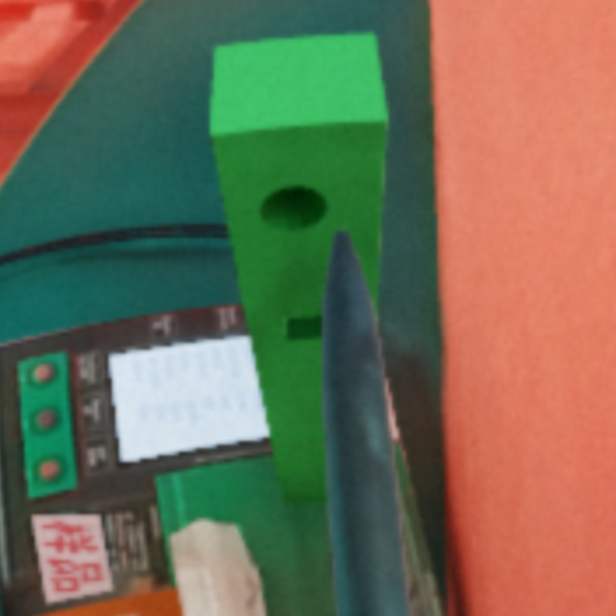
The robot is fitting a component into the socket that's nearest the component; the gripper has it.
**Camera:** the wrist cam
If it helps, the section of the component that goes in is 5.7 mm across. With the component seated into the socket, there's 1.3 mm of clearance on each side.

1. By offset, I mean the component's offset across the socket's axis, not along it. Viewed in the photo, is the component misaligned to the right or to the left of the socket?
Right
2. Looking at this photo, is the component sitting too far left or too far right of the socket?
It's sitting too far right.
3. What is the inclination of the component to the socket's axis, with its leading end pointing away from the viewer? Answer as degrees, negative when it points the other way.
5
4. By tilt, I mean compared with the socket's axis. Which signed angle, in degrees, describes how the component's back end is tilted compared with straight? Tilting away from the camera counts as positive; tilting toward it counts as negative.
-5°
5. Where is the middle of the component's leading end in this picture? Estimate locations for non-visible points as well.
[341, 234]
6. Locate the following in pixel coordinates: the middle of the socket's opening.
[293, 208]
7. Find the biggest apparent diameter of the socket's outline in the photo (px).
68
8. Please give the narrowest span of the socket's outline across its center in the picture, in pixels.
43
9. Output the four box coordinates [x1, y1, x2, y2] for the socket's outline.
[259, 186, 327, 230]
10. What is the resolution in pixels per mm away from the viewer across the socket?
5.3
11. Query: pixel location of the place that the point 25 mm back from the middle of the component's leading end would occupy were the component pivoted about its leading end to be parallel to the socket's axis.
[356, 393]
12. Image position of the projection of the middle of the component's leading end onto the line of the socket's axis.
[295, 242]
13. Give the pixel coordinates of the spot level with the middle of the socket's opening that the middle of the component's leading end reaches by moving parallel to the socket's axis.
[338, 201]
